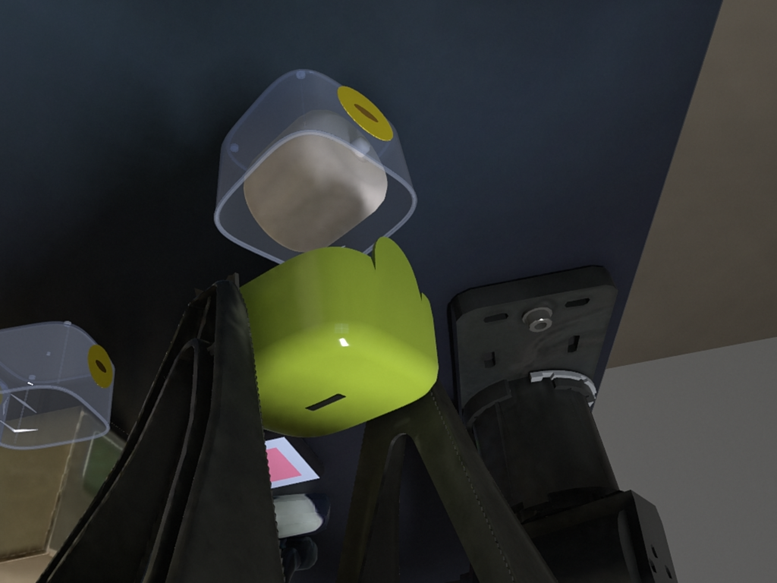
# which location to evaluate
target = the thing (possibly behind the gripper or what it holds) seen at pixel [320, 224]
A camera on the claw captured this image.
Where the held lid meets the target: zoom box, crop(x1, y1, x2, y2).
crop(130, 90, 540, 500)
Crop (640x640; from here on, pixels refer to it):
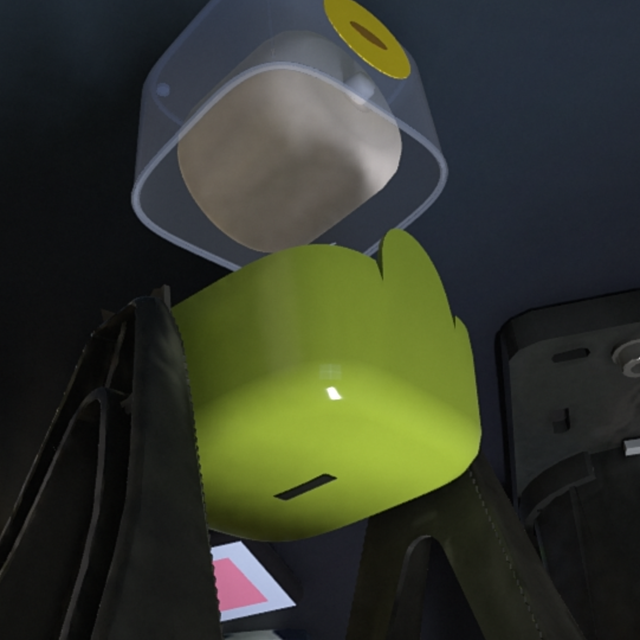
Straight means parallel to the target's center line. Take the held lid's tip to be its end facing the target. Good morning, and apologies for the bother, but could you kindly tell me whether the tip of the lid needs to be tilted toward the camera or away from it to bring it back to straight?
Away
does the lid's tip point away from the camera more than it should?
no
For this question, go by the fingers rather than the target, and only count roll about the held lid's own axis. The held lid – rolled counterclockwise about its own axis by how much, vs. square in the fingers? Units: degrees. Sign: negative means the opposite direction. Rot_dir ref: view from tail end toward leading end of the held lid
-10
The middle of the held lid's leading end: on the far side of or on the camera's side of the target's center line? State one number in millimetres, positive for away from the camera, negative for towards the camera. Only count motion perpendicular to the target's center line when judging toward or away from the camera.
-6.6
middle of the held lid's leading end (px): (288, 300)
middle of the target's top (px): (297, 208)
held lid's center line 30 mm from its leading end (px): (304, 482)
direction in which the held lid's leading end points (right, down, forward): [-0.14, -0.83, 0.54]
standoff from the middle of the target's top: 25.2 mm
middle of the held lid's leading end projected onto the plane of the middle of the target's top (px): (278, 183)
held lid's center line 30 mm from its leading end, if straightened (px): (304, 475)
